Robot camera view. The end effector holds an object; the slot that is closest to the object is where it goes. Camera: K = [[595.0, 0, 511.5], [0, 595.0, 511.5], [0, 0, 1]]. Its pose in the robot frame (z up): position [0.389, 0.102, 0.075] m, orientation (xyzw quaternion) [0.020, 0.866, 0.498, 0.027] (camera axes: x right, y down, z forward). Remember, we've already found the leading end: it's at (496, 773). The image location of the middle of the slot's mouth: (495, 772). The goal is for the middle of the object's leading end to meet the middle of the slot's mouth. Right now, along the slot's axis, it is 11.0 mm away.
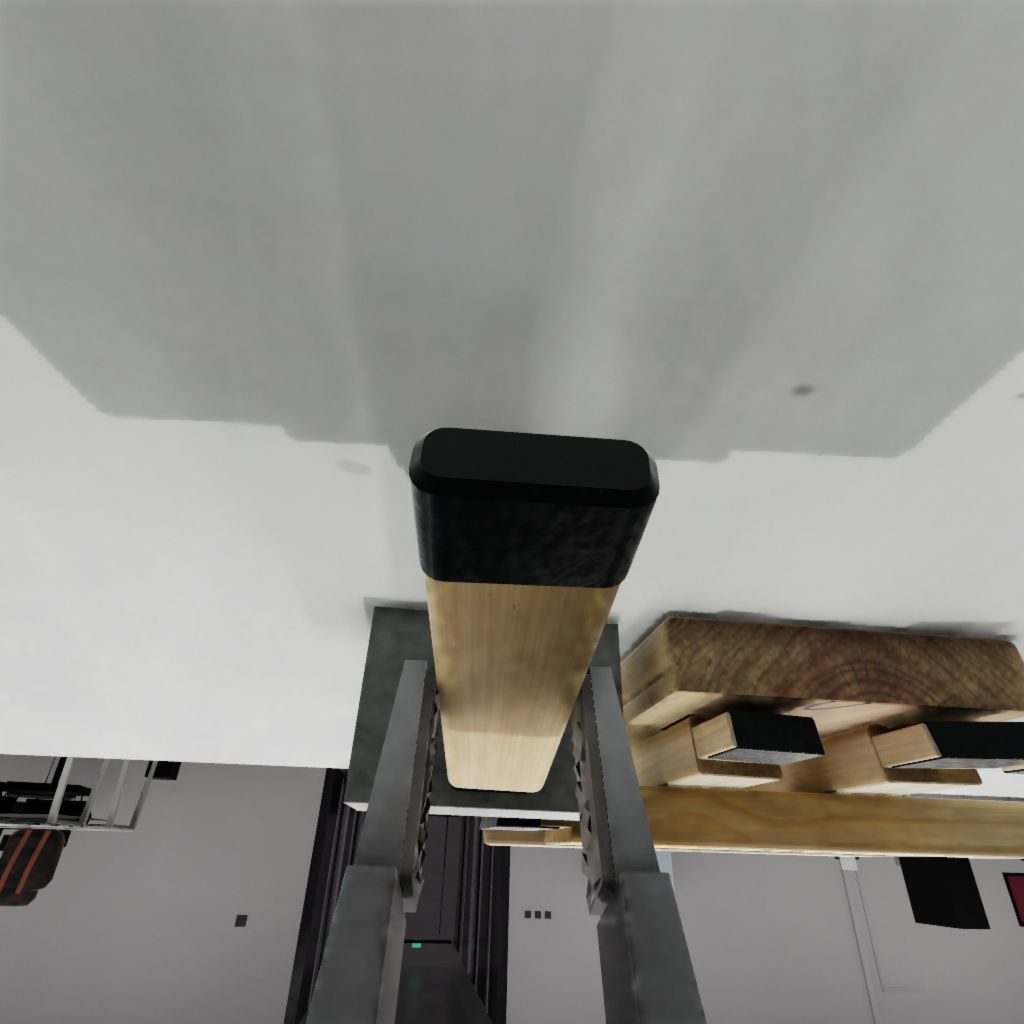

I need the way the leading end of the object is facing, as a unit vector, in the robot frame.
[0.11, 0.98, 0.14]
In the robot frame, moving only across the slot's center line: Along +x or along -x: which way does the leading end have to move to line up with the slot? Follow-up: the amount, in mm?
0.8 mm -x
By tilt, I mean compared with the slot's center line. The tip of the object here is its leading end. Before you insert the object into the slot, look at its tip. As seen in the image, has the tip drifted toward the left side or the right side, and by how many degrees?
The right side, 3 degrees
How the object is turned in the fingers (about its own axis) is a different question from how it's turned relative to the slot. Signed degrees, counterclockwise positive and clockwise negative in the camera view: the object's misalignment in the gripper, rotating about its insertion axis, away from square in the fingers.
-2°
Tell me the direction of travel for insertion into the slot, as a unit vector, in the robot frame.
[0.18, 0.98, 0.00]
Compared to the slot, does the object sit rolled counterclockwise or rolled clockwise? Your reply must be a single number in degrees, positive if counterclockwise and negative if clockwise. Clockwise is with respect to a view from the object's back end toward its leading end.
-1
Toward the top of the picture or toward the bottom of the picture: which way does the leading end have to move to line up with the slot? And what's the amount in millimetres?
1.4 mm up
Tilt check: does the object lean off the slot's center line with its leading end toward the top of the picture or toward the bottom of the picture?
down
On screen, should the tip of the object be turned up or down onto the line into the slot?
up
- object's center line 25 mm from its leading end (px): (499, 748)
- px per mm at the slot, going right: 3.2
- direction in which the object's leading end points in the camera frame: [-0.05, 0.61, 0.79]
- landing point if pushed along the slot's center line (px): (493, 777)
